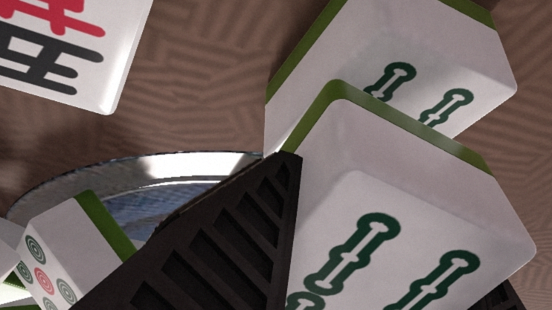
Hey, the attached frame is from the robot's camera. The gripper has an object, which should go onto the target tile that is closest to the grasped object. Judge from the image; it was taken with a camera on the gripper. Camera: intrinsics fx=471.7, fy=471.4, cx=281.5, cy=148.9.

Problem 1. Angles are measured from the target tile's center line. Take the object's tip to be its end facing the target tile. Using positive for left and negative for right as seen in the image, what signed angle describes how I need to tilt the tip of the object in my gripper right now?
-5°
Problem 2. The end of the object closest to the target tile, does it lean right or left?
It leans left.
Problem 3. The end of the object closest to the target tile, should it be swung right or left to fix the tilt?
It should be swung right.
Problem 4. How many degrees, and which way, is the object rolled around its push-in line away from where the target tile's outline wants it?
2° clockwise.
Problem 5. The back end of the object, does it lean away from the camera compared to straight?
No
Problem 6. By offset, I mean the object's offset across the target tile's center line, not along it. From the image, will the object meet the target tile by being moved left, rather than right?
No
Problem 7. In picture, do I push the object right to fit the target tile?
Yes
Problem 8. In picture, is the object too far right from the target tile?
No
